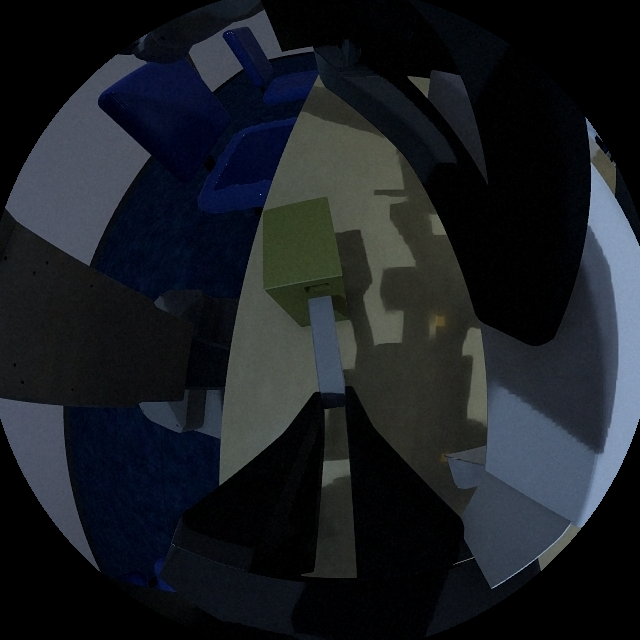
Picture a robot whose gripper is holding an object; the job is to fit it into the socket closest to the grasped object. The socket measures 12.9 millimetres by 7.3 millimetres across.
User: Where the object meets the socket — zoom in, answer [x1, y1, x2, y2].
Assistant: [230, 240, 380, 390]
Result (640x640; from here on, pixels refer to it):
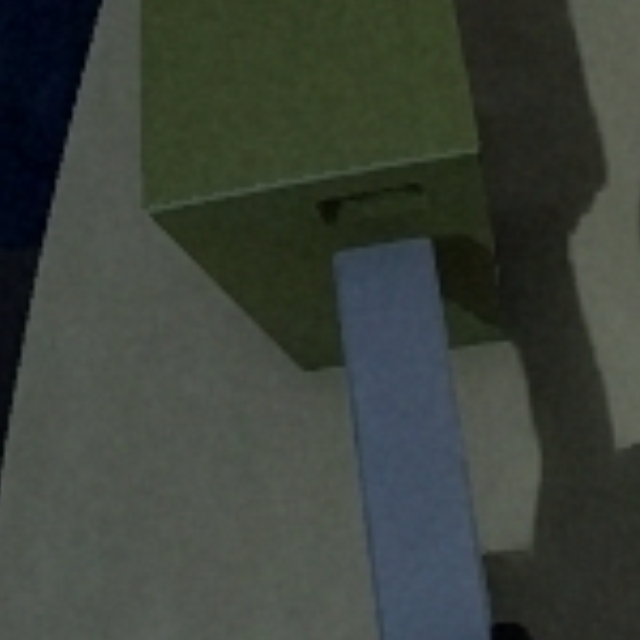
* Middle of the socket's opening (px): (373,204)
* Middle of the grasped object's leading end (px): (383,256)
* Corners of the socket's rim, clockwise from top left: (312,201), (423,182), (430,207), (325,225)
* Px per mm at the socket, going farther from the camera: 3.5
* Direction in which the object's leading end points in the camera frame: [-0.12, -0.91, 0.39]
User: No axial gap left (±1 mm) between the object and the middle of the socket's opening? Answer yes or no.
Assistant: No
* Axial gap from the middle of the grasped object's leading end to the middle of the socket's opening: 6 mm
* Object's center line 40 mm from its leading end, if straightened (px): (427,598)
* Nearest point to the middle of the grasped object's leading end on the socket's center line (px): (378,248)
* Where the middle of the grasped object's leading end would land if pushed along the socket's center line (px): (378,213)
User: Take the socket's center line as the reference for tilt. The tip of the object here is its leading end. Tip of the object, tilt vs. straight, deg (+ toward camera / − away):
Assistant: -7°
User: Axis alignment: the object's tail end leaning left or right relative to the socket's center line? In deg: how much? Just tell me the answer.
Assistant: Right, 1°
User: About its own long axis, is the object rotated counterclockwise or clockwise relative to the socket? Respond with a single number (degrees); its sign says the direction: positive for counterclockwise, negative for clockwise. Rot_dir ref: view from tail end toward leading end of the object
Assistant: -3
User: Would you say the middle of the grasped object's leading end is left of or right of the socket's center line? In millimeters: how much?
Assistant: 0 mm
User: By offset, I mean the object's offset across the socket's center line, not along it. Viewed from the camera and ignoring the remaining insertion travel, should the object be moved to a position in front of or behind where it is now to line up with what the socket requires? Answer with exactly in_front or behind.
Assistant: in_front
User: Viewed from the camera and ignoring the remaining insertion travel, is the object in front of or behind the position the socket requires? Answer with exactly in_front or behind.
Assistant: behind
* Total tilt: 7°
